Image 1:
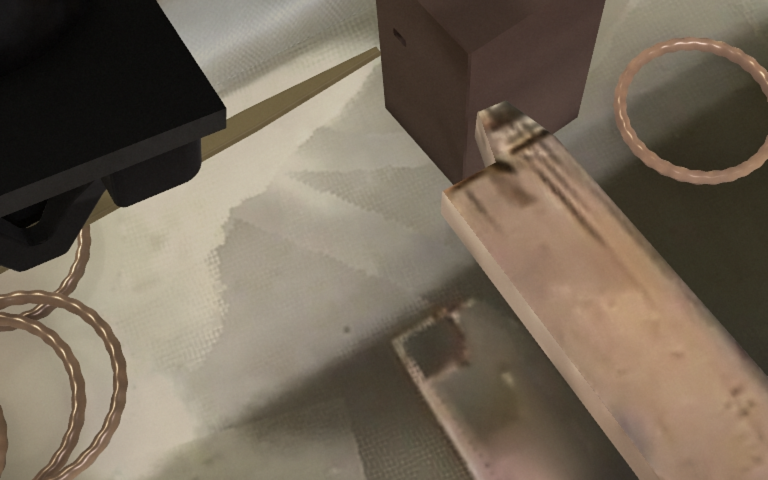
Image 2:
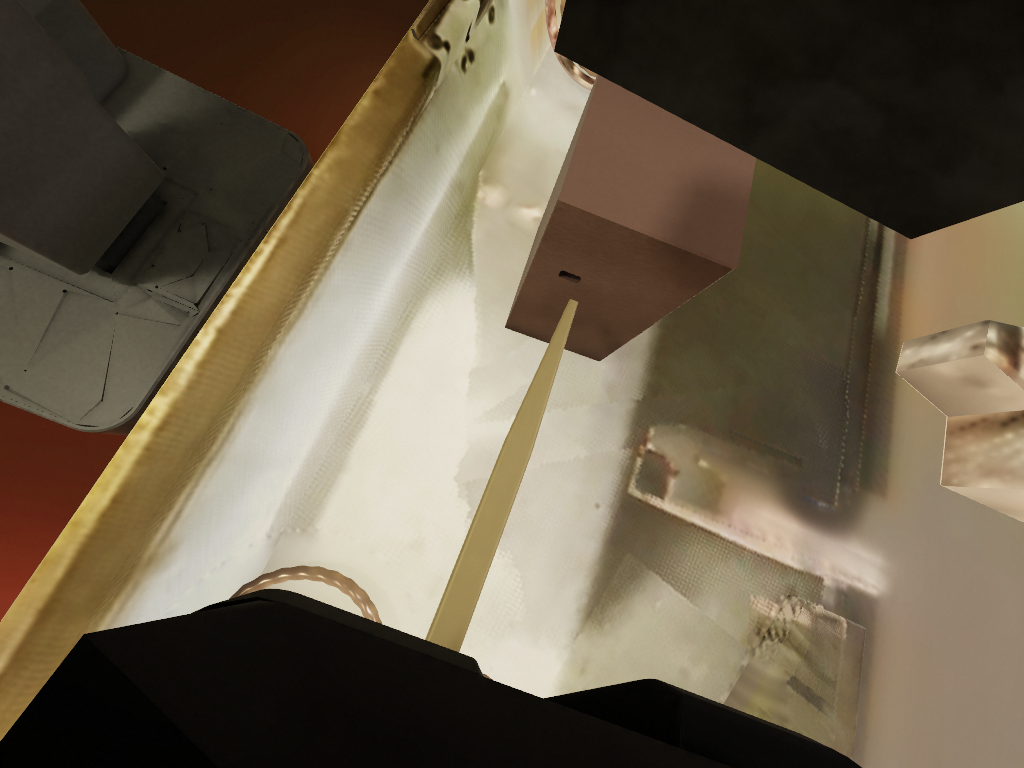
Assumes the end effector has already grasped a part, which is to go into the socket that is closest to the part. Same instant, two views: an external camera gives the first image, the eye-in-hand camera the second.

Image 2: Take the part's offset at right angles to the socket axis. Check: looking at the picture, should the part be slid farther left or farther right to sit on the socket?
Farther left
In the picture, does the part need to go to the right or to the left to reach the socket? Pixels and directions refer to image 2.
It needs to go to the left.
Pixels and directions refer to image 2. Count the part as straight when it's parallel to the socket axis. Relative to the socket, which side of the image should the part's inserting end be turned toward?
Left
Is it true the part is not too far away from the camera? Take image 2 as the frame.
Yes
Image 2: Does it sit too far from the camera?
No.
